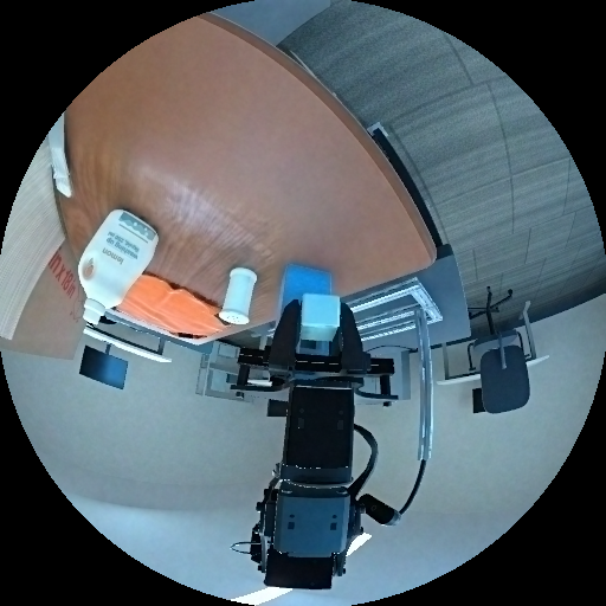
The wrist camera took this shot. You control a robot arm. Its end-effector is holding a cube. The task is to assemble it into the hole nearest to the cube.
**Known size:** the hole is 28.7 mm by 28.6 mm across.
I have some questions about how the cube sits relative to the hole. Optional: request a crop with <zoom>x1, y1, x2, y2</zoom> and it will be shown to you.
<zoom>250, 270, 370, 390</zoom>
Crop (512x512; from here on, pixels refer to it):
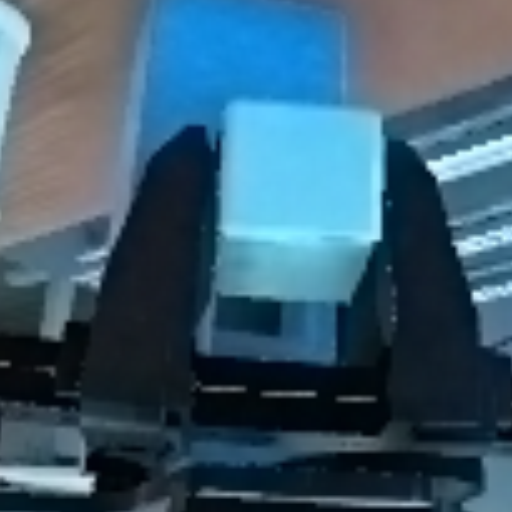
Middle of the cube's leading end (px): (288, 236)
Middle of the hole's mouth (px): (236, 258)
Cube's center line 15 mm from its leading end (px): (297, 196)
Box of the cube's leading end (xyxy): [212, 169, 358, 307]
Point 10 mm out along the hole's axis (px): (251, 242)
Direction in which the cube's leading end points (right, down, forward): [-0.03, 0.52, 0.86]
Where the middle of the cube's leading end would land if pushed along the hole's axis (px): (260, 262)

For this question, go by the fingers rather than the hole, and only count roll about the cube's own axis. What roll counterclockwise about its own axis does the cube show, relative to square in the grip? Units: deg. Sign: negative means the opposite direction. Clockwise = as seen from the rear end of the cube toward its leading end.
+1

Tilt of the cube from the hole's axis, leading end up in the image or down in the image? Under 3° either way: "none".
Down

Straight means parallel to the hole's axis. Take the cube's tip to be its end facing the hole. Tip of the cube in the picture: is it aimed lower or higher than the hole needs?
lower

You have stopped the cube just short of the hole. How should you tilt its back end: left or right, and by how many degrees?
Right, 13°

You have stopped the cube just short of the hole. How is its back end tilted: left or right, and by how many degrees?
Left, 13°
